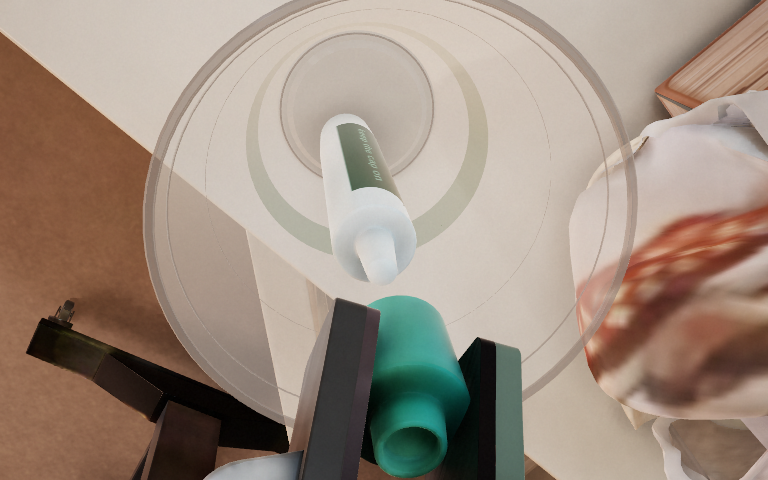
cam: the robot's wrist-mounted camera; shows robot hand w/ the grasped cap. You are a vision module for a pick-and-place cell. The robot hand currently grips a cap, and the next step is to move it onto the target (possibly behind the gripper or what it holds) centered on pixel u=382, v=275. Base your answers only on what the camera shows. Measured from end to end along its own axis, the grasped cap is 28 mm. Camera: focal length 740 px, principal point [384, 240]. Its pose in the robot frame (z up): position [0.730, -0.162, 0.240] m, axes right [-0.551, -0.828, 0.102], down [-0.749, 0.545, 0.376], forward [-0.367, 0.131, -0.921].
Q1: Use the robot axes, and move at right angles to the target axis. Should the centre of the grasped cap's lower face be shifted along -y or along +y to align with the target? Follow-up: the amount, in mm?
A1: -y, 1.9 mm

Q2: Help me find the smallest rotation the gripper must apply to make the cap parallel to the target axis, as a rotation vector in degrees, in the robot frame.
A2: [4, 2, 0]

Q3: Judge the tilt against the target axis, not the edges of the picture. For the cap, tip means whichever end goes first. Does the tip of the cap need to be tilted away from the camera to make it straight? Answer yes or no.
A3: yes

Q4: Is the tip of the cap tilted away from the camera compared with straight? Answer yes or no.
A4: no

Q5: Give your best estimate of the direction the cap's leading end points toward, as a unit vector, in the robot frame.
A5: [0.04, -0.06, -1.00]

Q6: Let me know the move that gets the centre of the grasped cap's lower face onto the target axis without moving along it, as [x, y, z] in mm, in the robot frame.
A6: [3.2, -1.9, 0.0]

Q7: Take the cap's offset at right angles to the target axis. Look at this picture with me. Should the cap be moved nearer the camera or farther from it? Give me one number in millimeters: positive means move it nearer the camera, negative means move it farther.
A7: +3.7 mm

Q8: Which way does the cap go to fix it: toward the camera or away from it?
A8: Toward the camera, 3.7 mm.
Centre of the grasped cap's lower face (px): [394, 339]
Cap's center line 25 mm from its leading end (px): [409, 438]
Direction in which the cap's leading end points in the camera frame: [-0.07, -0.44, 0.90]
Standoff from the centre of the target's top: 17.9 mm
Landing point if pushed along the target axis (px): [383, 292]
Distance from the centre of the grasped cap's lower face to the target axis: 3.7 mm
